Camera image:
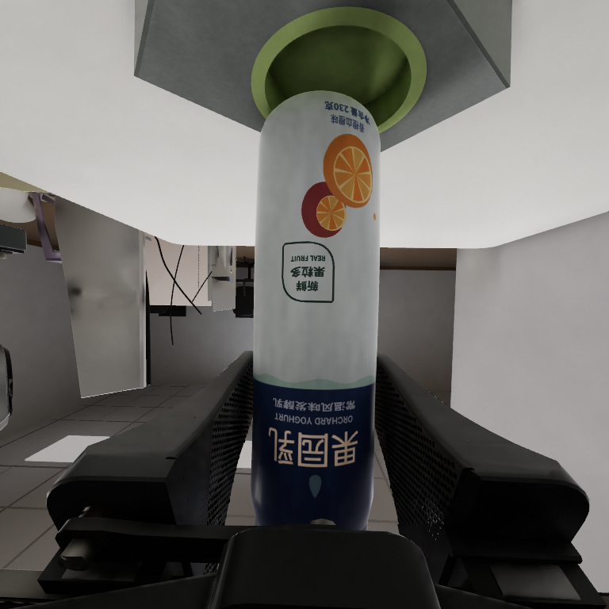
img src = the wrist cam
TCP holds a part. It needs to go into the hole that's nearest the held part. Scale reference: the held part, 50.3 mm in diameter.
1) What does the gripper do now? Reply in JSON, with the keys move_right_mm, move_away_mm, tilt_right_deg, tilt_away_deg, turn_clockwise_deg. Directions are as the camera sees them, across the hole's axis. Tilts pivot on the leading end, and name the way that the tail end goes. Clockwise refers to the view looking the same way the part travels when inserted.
{"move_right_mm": 6.3, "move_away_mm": -14.2, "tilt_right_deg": 0, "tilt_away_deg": 5, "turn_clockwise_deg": 0}
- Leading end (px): (319, 130)
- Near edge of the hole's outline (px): (339, 25)
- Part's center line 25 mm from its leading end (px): (318, 187)
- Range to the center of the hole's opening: 12.8 cm
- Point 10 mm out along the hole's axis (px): (335, 123)
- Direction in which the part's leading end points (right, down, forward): [0.02, -1.00, 0.07]
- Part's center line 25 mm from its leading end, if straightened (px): (318, 189)
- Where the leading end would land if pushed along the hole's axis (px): (319, 122)
